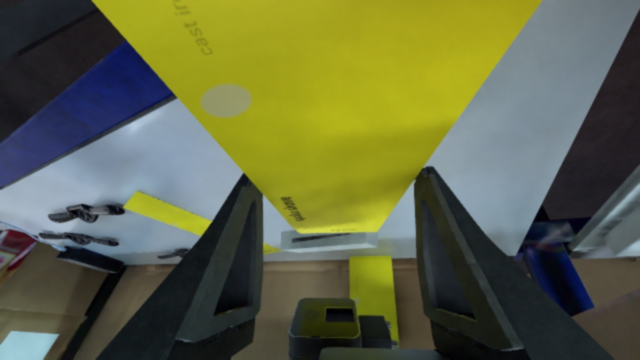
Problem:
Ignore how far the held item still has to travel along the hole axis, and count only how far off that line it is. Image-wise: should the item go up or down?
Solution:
Down

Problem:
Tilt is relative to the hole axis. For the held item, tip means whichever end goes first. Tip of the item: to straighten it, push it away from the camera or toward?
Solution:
Toward

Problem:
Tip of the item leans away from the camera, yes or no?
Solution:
Yes

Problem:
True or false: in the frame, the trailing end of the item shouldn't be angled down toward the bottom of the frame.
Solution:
False

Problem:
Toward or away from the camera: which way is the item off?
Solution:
Toward the camera
